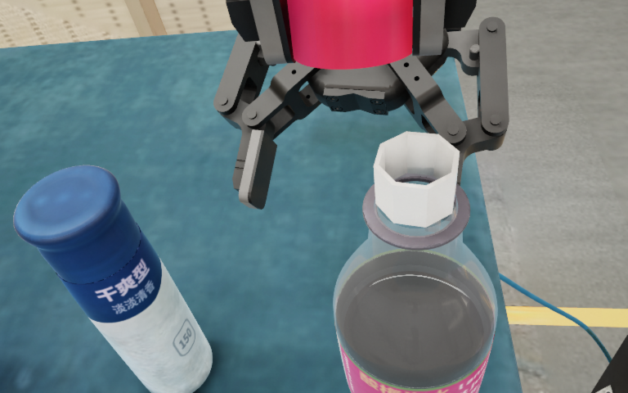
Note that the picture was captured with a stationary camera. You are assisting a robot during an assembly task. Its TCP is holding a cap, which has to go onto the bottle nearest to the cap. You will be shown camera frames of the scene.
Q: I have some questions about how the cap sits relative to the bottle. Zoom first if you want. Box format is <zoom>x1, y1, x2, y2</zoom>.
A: <zoom>240, 0, 600, 360</zoom>
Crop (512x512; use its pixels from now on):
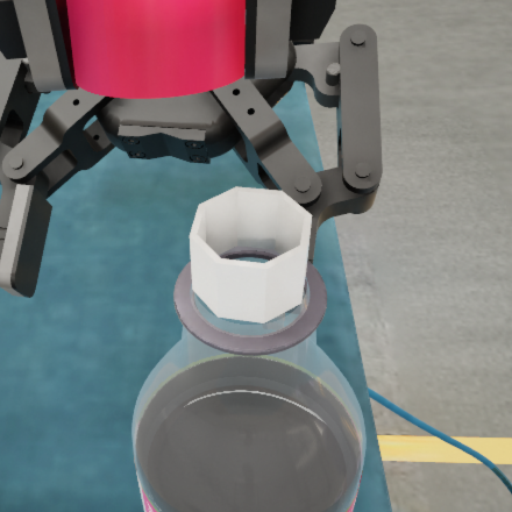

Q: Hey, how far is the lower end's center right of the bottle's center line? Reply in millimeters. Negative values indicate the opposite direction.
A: -15.7

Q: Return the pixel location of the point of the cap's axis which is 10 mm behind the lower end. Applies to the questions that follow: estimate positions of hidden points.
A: (157, 11)

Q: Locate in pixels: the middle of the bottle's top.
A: (250, 225)

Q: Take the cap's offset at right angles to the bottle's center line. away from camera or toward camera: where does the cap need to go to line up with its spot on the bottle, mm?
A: toward camera, 4.2 mm

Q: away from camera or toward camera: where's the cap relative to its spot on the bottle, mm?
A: away from camera, 4.2 mm

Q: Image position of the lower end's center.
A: (160, 71)

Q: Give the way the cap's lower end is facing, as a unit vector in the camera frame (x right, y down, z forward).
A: [0.09, 0.85, 0.51]

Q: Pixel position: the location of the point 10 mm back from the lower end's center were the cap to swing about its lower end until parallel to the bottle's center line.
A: (156, 17)

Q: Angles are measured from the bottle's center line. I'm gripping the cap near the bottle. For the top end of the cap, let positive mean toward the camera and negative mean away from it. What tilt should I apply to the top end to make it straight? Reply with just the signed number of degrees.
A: 15

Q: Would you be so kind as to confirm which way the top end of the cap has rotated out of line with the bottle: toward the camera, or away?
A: Away

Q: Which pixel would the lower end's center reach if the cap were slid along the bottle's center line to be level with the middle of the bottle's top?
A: (171, 214)

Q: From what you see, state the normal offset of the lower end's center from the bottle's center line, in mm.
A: 16.3
